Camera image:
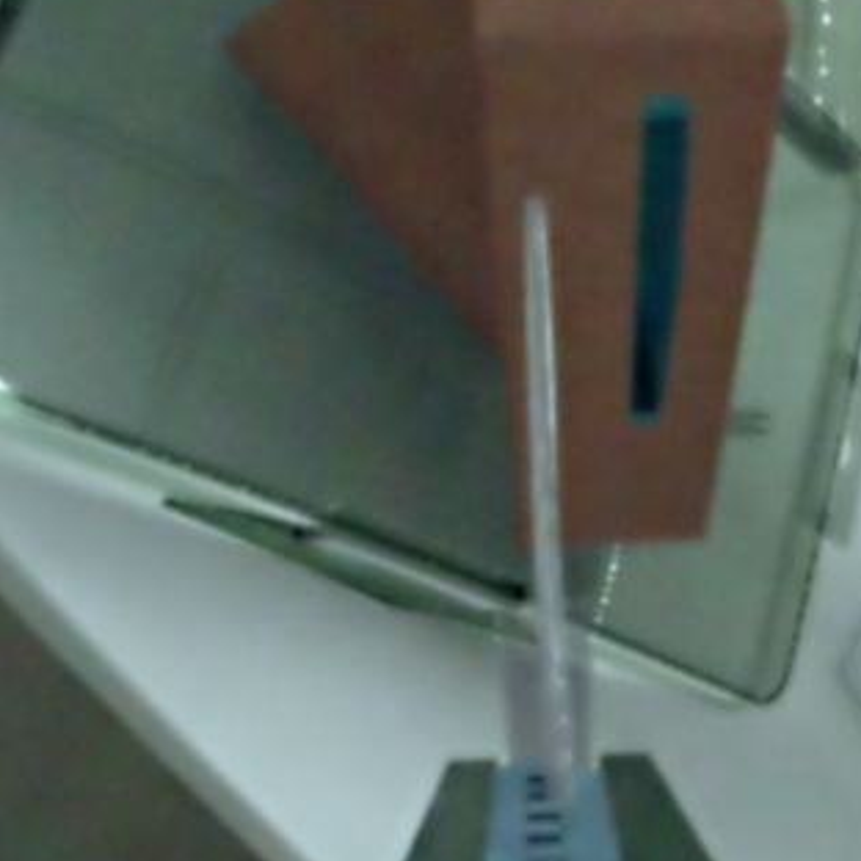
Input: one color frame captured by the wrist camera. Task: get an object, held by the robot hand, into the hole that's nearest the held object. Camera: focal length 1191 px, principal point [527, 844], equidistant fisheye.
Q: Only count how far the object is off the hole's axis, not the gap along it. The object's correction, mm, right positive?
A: 14.4 mm

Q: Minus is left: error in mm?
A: -14.4 mm

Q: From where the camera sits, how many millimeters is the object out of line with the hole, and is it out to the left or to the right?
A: 14.4 mm, to the left

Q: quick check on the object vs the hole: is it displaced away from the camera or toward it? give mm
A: toward the camera, 4.8 mm

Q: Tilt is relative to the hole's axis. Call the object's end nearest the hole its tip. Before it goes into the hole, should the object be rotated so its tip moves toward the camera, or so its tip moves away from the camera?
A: It should be rotated so its tip moves toward the camera.

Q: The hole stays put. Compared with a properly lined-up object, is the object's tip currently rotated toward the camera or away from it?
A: The tip is rotated 10° away from the camera.
